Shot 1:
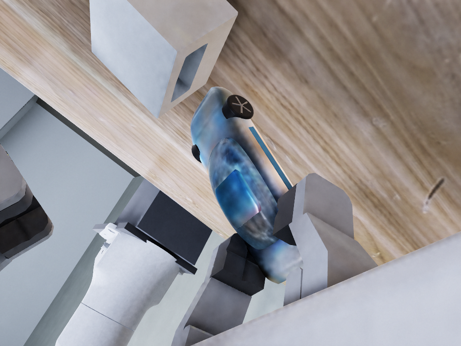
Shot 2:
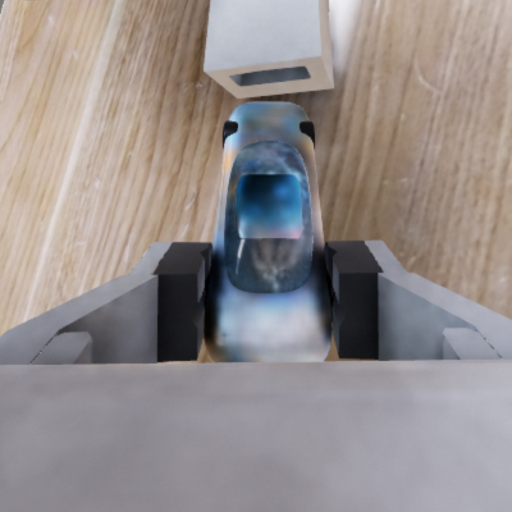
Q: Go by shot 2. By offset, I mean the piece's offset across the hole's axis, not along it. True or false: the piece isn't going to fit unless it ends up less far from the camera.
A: False
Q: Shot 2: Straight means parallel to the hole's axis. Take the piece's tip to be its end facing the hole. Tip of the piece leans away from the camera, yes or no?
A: Yes
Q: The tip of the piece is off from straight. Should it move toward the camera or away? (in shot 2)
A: toward
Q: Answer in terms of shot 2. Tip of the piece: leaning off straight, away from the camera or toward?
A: Away
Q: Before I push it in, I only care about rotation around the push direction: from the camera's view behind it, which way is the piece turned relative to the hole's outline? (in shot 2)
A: Clockwise
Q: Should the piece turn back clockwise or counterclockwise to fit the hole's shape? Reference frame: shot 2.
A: counterclockwise
